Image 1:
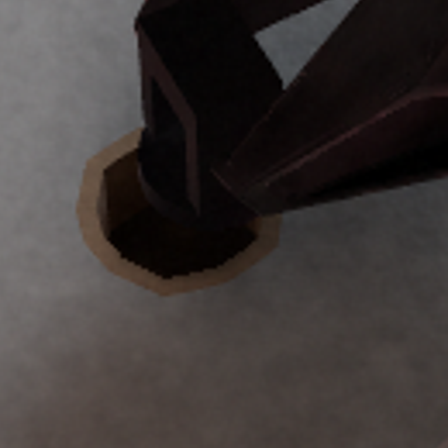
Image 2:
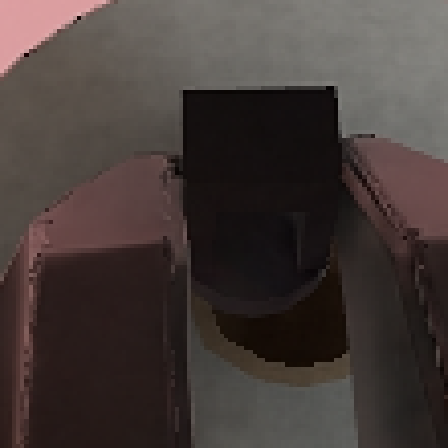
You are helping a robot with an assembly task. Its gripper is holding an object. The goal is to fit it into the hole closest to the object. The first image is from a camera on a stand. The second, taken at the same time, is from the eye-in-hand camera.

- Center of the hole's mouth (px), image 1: x=180, y=203
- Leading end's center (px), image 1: x=212, y=172
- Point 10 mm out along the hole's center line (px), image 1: x=178, y=133
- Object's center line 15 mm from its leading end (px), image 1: x=209, y=57
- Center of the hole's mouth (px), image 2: x=295, y=283
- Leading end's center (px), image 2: x=250, y=246
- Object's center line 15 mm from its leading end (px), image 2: x=261, y=142
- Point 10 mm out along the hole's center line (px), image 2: x=306, y=226
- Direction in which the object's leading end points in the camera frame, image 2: [0.01, 0.47, 0.88]
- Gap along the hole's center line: 9.0 mm
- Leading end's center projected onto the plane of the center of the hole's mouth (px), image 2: x=244, y=297
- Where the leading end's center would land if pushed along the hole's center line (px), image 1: x=213, y=235

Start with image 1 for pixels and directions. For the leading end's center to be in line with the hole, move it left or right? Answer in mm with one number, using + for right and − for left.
-2.6

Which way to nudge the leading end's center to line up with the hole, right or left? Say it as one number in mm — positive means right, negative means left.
-2.6

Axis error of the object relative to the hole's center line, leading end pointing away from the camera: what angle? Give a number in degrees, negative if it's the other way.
+0.6

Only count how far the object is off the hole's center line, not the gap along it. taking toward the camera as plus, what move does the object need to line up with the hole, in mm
-3.2 mm
